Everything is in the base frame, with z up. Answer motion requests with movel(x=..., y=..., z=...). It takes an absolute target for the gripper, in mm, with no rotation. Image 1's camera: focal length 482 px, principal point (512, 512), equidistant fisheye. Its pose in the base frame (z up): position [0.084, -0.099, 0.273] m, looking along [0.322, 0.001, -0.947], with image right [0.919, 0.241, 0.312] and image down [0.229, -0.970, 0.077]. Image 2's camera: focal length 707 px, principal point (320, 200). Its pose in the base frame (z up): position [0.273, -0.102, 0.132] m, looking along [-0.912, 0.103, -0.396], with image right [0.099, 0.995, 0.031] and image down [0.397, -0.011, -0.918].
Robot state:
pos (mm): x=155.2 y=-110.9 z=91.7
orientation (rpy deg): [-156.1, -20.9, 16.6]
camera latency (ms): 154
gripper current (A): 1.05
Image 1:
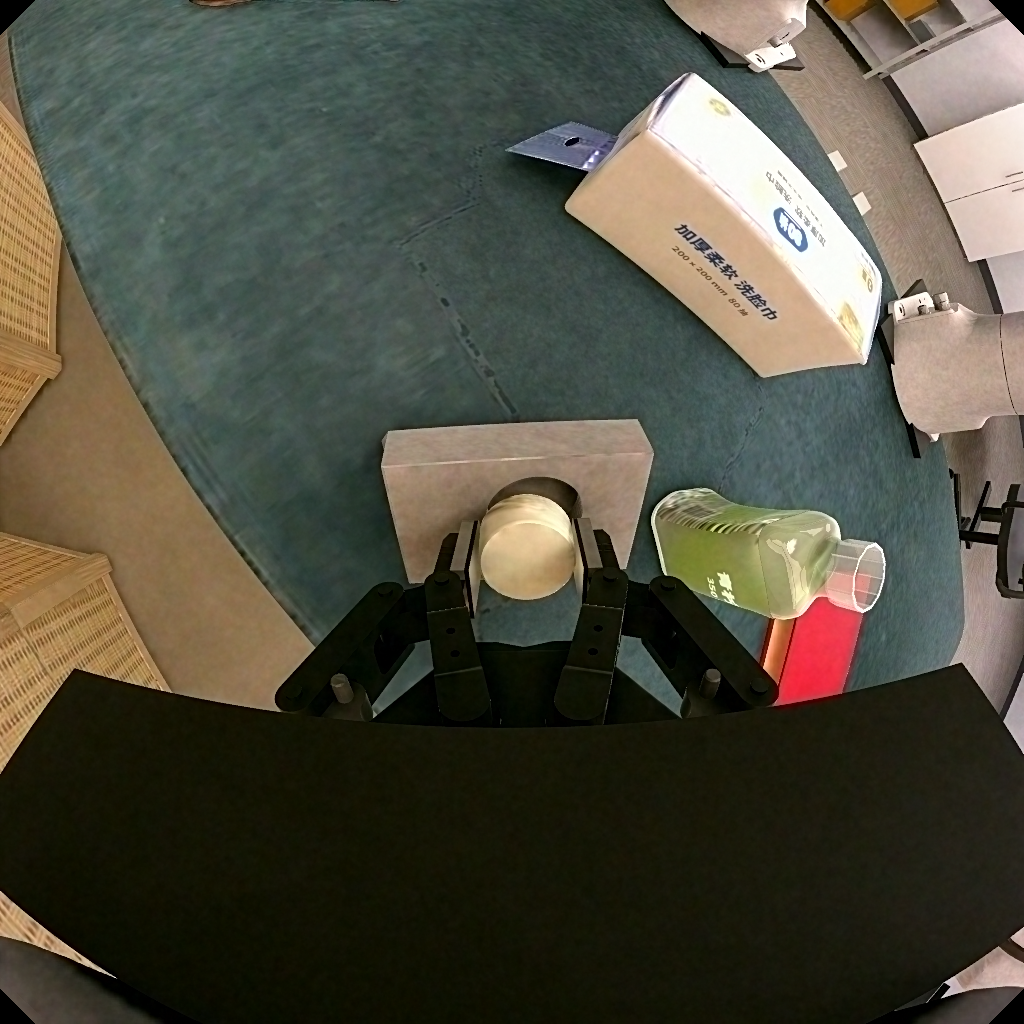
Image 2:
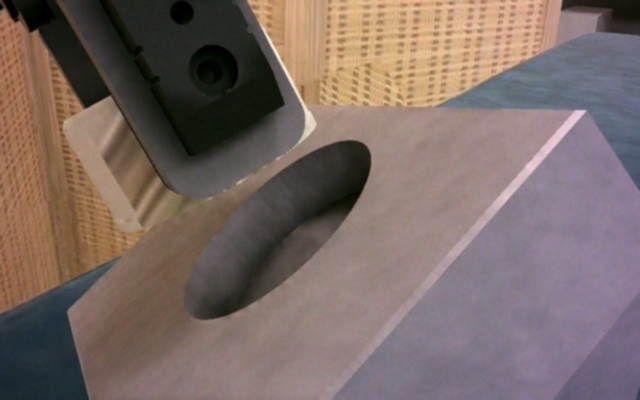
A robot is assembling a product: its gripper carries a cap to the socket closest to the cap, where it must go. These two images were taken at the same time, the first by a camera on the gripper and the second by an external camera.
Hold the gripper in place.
movel(x=155.2, y=-110.9, z=91.7)
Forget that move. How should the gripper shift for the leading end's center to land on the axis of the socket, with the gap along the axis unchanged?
movel(x=159.9, y=-109.2, z=93.2)
